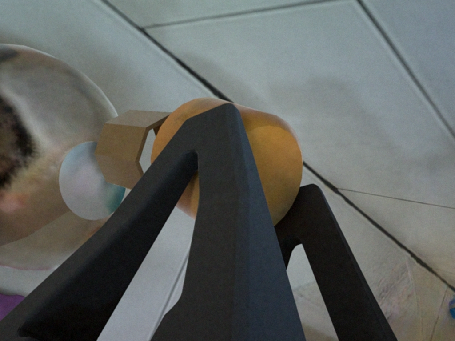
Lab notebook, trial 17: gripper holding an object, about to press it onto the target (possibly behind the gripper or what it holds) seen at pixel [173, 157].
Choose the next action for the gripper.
Swing the object's back end 11 degrees toward the top of the picture and 5 degrees to the far side, pivoting on its leading end. Move the object 2.3 mm toward the bottom of the picture and 2.8 mm to the far side. Then guide it straight on.
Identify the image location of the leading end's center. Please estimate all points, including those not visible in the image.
(201, 154)
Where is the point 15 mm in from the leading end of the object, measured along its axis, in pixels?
(231, 169)
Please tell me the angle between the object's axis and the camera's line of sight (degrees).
37 degrees
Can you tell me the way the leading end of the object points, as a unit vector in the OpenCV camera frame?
[-0.57, -0.30, 0.76]
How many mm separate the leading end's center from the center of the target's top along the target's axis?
16.9 mm
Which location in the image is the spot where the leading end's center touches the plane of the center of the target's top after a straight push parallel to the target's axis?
(167, 149)
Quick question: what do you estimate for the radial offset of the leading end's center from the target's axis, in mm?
3.6 mm
